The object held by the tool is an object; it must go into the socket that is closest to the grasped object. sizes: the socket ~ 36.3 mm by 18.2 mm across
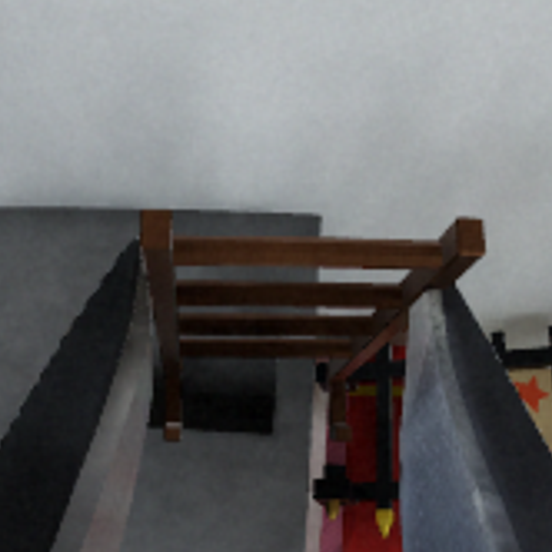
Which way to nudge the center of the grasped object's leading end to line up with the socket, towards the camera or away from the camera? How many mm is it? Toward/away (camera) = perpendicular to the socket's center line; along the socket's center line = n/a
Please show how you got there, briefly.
Leading end at (255, 401), socket at (188, 388)
Gap along the axis ≈ 11.9 mm
Pushed straight in, it lands at (257, 420)
Its miss has a component of 46.9 px towards the camera
Scale that way ≈ 4.58 px/mm
Offset = 46.9 / 4.58 = 10.2 mm
So: 10.2 mm away
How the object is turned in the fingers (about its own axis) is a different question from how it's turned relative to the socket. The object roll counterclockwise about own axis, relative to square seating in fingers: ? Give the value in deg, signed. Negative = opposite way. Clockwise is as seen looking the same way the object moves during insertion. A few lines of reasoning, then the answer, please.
Across its leading end, its midline runs from (165, 400) to (343, 401)
Square in the fingers, that would run from (166, 393) to (342, 409)
So it's rolled about 5° counterclockwise
So: 5
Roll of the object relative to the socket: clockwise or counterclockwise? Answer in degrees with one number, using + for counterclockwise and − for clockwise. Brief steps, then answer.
Across its leading end, its midline runs from (165, 400) to (343, 401)
Matched to the socket, that would run from (165, 393) to (342, 408)
So it's rolled about 5° counterclockwise
So: 5
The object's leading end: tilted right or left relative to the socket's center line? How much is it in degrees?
4° left
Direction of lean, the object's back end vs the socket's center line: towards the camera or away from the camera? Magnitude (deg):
13° towards
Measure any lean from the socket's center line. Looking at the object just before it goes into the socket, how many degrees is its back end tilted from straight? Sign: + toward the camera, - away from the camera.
+13°
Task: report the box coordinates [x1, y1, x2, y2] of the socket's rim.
[98, 343, 278, 435]
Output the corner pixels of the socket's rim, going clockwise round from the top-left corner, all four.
(109, 343), (278, 352), (272, 435), (98, 424)
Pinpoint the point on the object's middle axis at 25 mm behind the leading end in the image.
(266, 380)
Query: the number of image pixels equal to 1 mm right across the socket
4.8
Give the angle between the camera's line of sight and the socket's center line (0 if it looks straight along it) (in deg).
21
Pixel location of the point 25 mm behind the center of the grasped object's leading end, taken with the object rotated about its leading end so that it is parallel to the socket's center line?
(249, 350)
